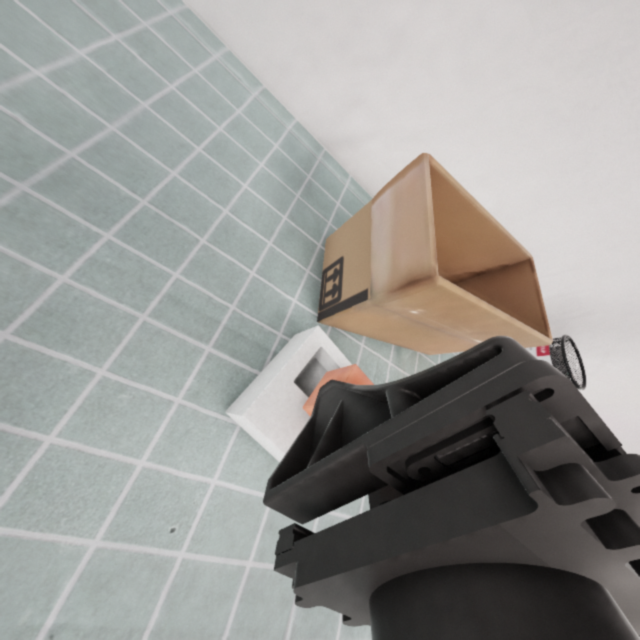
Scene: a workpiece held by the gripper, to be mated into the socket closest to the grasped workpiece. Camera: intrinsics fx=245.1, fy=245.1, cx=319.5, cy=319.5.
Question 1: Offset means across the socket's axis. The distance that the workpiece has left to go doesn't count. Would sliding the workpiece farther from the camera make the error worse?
Yes
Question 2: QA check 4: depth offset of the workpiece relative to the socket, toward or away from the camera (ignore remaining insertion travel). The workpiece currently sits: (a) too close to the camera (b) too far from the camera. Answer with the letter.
b
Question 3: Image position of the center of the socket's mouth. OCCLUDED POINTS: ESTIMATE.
x=323, y=379
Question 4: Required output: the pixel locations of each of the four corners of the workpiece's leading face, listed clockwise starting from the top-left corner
x=326, y=371, x=354, y=402, x=334, y=441, x=301, y=407
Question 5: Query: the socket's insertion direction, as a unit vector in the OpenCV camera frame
[-0.56, 0.24, 0.80]
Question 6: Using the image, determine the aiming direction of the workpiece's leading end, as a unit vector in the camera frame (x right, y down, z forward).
[-0.57, 0.31, 0.76]
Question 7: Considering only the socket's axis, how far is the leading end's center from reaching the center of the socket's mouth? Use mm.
2.0 mm
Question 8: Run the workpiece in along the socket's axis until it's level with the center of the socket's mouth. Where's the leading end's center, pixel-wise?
x=328, y=404
